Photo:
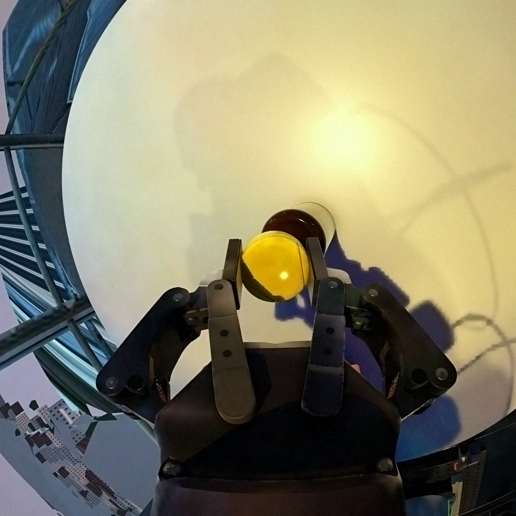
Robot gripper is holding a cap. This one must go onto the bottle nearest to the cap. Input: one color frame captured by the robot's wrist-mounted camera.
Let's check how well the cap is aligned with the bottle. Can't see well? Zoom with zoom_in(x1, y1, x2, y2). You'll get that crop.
zoom_in(210, 180, 330, 300)
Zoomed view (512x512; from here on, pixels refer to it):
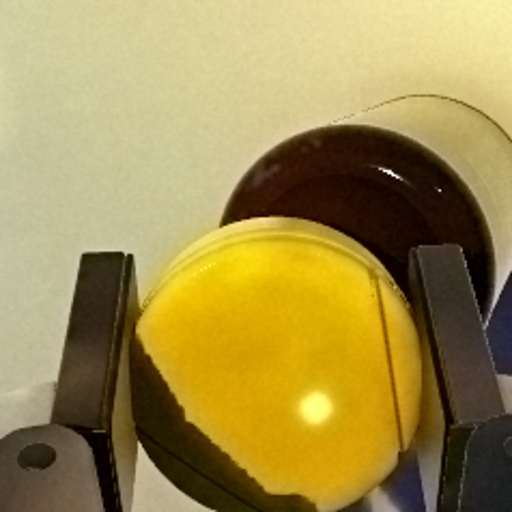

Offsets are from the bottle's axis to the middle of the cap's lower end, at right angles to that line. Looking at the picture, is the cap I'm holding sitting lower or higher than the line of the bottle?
lower

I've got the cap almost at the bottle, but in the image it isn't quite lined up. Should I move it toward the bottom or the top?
top

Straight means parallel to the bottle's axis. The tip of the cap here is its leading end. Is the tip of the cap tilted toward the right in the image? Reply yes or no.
no

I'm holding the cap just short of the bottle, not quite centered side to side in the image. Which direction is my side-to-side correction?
Rightward.

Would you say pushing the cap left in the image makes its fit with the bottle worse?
Yes
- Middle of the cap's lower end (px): (275, 353)
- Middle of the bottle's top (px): (310, 306)
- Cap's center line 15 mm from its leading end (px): (275, 387)
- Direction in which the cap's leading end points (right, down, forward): [0.06, -0.28, 0.96]
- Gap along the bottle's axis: 10 mm
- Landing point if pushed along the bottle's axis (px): (296, 333)
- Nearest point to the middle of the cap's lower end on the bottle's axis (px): (290, 324)
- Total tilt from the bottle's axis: 17.5°
